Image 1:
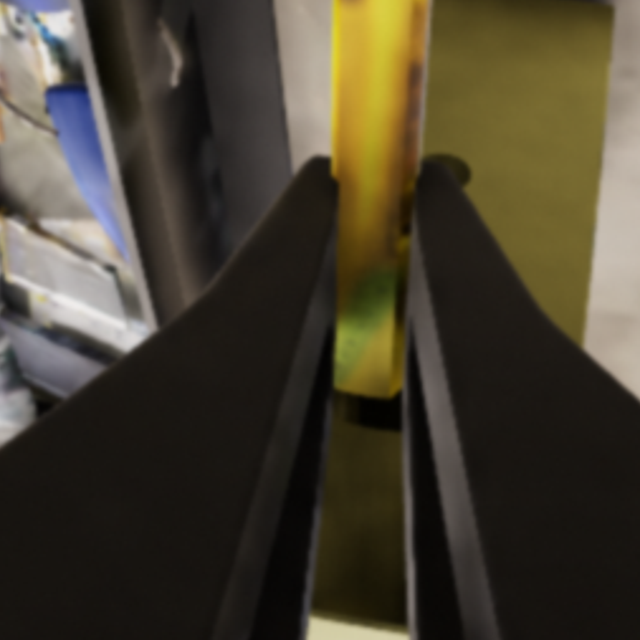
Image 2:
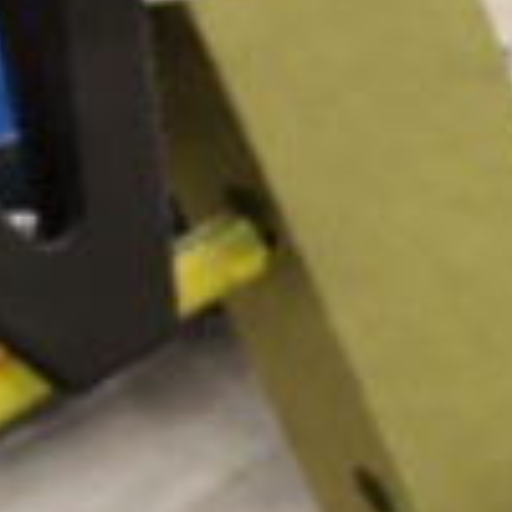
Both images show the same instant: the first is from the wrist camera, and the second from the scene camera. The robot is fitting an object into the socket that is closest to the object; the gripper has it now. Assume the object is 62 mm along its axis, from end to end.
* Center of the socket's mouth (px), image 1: (382, 401)
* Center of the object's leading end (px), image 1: (368, 377)
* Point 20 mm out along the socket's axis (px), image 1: (387, 271)
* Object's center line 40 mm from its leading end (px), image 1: (379, 80)
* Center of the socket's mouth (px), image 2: (252, 217)
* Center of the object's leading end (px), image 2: (250, 237)
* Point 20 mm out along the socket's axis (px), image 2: (102, 306)
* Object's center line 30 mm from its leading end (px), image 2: (16, 371)
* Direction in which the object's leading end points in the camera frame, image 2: [0.85, -0.47, 0.25]
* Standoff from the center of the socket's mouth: 2.0 mm
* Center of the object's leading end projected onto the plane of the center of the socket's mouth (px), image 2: (264, 229)
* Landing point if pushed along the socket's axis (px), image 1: (367, 388)
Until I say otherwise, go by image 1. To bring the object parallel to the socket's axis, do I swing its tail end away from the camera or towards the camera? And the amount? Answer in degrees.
Away, 1°
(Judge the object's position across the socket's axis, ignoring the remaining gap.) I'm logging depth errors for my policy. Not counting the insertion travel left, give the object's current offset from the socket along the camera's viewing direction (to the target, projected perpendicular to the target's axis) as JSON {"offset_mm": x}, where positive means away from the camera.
{"offset_mm": 1.6}
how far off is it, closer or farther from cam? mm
farther, 1.6 mm
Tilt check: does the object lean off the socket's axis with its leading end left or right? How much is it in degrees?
0°
